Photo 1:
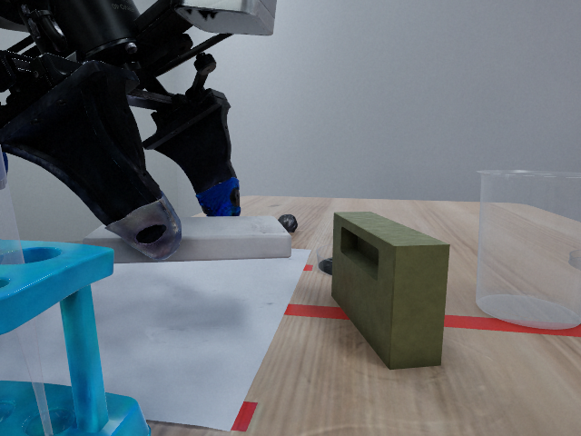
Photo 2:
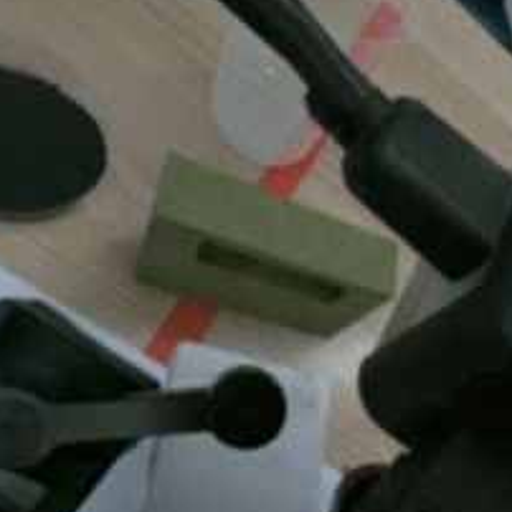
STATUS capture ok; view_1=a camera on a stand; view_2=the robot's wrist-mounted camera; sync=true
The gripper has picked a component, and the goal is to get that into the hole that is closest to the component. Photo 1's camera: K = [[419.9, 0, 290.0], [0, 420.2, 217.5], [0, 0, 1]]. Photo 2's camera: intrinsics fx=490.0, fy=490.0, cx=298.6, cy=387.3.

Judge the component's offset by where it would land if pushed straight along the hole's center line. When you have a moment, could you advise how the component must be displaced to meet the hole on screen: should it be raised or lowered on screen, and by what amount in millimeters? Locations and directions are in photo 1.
Lowered, 10.7 mm
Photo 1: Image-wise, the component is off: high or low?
High
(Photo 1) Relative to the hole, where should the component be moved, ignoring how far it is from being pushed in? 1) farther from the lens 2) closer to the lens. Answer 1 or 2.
2
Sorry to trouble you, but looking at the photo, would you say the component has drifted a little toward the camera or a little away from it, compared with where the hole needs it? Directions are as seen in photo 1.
away
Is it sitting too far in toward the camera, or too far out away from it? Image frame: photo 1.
Too far out away from it
